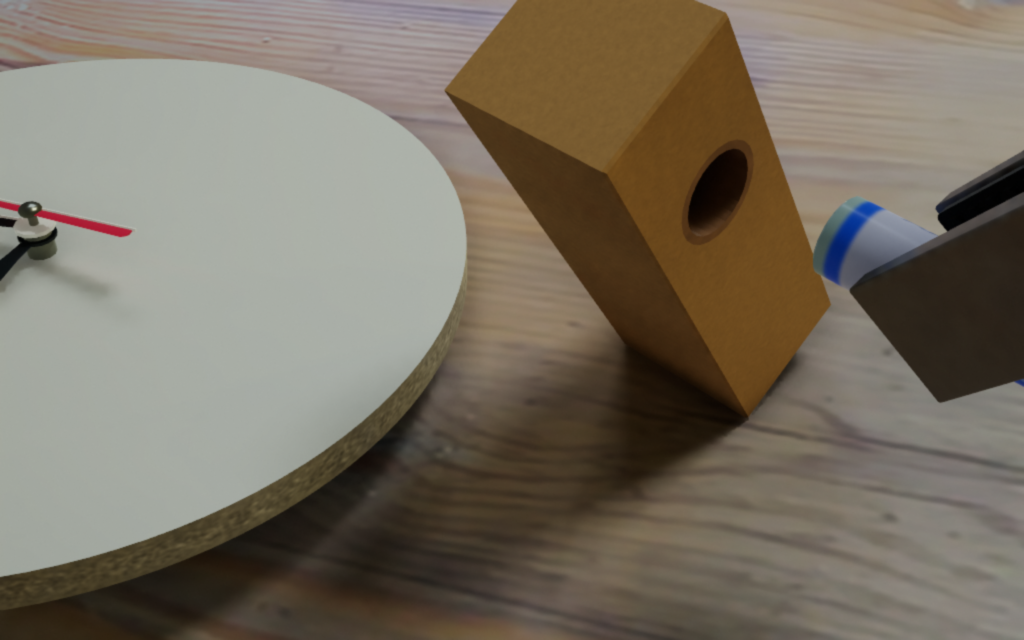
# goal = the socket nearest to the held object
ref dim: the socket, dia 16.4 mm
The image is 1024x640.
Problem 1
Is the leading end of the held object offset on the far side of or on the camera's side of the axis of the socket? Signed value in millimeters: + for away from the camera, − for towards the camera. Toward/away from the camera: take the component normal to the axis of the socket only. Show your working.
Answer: Leading end at (836, 234), socket at (718, 193)
Gap along the axis ≈ 23.9 mm
Pushed straight in, it lands at (718, 177)
Its miss has a component of 6.9 px towards the camera
Scale that way ≈ 2.75 px/mm
Offset = 6.9 / 2.75 = 2.5 mm
=> -2.5

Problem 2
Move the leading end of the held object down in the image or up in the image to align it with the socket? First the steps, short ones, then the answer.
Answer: Leading end at (836, 234), socket at (718, 193)
Gap along the axis ≈ 23.9 mm
Pushed straight in, it lands at (718, 177)
Its miss has a component of 14.8 px up in the image
Scale that way ≈ 5.86 px/mm
Offset = 14.8 / 5.86 = 2.5 mm
=> Down

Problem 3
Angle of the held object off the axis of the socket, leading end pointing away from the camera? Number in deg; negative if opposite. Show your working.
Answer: If it were straight, the held object would be seen about 67° from end-on
It's seen about 70° from end-on
Its back end leans 70 - 67 = 3° away from the camera, so its leading end points towards the camera
=> -3

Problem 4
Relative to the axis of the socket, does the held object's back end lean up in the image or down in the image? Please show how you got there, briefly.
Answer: Leading end at (836, 234)
10 mm back along its center line: (890, 262)
If it were straight, that would be at (890, 260)
The difference has a component of 1.9 px down in the image
At about 6.47 px/mm, that's 1.9 / 6.47 = 0.3 mm
Its back end leans asin(0.3 / 10) = 2° that way, so its leading end points up in the image
=> Down

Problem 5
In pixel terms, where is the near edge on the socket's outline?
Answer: (697, 183)

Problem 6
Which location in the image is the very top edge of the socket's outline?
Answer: (740, 149)

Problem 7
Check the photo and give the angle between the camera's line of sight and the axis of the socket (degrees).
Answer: 62

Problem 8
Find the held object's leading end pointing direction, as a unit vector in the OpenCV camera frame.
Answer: [-0.71, -0.48, 0.51]

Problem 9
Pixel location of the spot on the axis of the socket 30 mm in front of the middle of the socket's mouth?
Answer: (866, 266)

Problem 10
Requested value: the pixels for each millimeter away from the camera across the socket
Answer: 2.7

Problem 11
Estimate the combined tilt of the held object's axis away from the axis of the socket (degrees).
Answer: 3
